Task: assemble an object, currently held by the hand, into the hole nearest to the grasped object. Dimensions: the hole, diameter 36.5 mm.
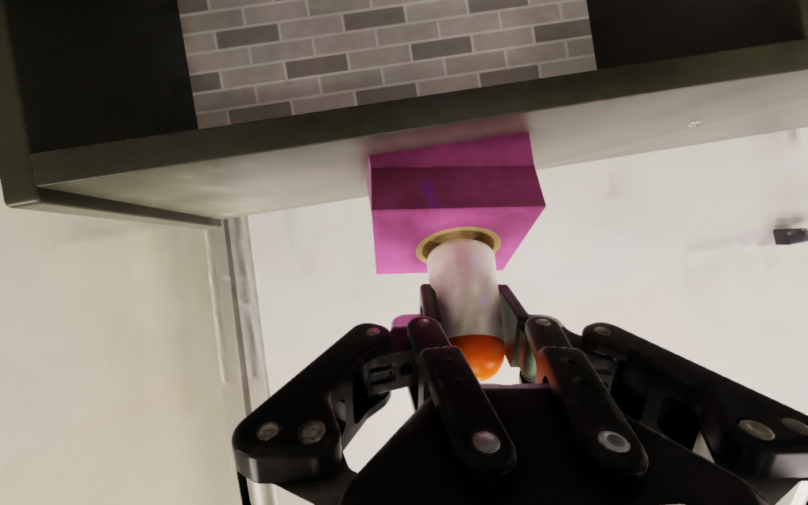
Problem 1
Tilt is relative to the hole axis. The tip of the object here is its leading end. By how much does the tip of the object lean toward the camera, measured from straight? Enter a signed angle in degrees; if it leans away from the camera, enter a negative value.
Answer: -6°
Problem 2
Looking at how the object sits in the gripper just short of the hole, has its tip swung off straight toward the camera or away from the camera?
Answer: Its tip has swung 6° away from the camera.
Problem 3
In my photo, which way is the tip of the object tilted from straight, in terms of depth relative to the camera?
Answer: Away from the camera
